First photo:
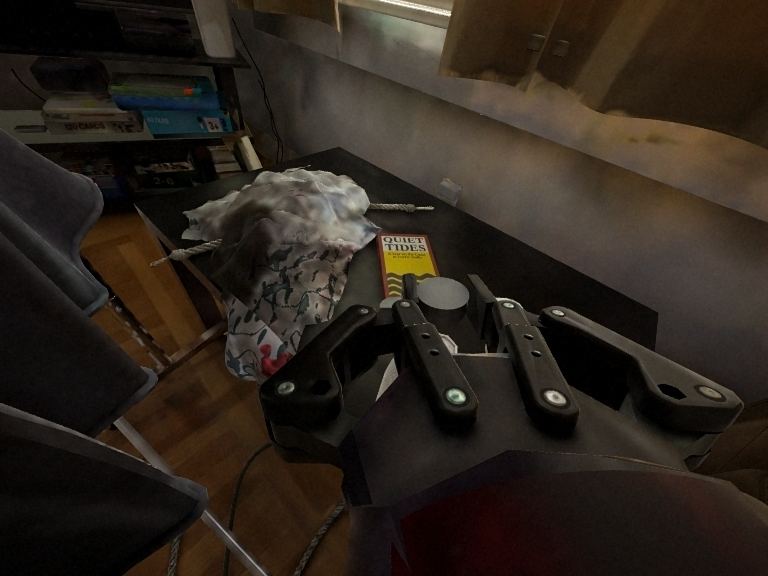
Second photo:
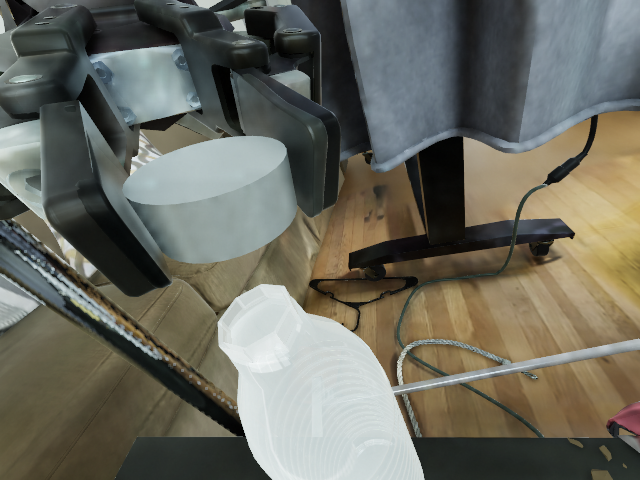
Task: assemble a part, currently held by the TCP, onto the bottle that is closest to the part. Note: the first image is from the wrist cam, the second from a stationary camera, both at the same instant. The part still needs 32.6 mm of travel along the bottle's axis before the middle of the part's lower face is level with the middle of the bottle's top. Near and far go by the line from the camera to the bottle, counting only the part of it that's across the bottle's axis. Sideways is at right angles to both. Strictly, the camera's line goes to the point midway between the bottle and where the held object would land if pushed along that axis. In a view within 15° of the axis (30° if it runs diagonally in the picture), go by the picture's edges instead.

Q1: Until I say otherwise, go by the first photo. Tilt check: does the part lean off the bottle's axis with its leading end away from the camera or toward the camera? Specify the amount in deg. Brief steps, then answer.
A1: Leading end at (440, 307)
10 mm back along its center line: (442, 294)
If it were straight, that would be at (445, 297)
The difference has a component of 1.0 px away from the camera
At about 1.23 px/mm, that's 1.0 / 1.23 = 0.8 mm
Its upper end leans asin(0.8 / 10) = 5° that way, so its leading end points toward the camera
Answer: Toward, 5 degrees
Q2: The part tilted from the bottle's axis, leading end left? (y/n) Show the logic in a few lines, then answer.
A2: Leading end at (440, 307)
10 mm back along its center line: (442, 294)
If it were straight, that would be at (445, 297)
The difference has a component of 3.7 px left
At about 1.79 px/mm, that's 3.7 / 1.79 = 2.1 mm
Its upper end leans asin(2.1 / 10) = 12° that way, so its leading end points right
Answer: No
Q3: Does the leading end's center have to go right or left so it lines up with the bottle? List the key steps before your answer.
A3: Leading end at (440, 307), bottle at (440, 347)
Gap along the axis ≈ 32.6 mm
Pushed straight on, it lands at (426, 337)
Its miss has a component of 17.2 px left
Scale that way ≈ 1.53 px/mm
Offset = 17.2 / 1.53 = 11.2 mm
Answer: Right
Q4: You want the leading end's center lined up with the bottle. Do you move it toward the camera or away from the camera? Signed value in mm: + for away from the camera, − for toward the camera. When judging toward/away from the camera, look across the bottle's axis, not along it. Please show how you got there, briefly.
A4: The first photo: leading end at (440, 307), bottle at (440, 347)
The second photo: leading end at (230, 215), bottle at (253, 314)
Let g be the gap along the axis, d the offset away from the first photo's camera, and s the offset to the right in the first photo
s ≈ -11.3 mm
In the first photo it looks 20.3 mm out along the axis: 0.59 g + 0.81 d + 0.04 s = 20.3
In the second photo it looks 19.9 mm out along the axis: 0.77 g - 0.54 d + 0.35 s = 19.9
Solving: g = 32.4 mm, d = 2.0 mm
Answer: -2.0
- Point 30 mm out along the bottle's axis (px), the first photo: (455, 321)
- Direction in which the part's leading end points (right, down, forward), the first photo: [0.01, 0.79, 0.61]
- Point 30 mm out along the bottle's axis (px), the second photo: (194, 235)
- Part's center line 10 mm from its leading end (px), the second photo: (213, 172)
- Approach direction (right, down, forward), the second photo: [0.33, 0.77, 0.55]
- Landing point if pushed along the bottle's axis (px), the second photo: (288, 308)
